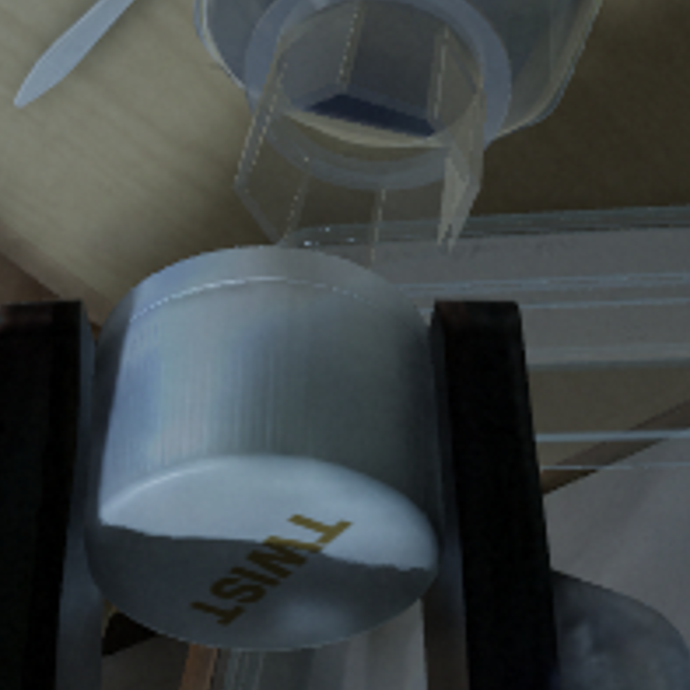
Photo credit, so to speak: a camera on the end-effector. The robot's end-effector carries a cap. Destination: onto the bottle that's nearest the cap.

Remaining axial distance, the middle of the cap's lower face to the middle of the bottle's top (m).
0.025 m
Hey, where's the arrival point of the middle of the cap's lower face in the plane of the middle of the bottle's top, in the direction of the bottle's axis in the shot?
(305, 205)
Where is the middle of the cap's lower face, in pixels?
(262, 373)
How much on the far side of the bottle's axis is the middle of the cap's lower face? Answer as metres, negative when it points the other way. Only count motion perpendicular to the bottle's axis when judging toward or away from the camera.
0.004
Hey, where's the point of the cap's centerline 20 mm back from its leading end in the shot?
(259, 555)
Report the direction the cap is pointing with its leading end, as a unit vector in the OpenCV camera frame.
[0.01, -0.73, 0.68]
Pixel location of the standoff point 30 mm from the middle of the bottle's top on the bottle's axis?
(309, 398)
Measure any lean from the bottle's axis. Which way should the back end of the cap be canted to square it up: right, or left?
It should be canted left.
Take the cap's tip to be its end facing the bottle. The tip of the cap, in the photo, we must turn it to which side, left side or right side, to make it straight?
right
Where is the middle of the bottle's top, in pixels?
(354, 188)
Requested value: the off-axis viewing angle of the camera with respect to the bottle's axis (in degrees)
38.4 degrees
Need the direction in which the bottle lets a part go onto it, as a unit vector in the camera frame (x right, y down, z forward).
[0.18, -0.72, 0.67]
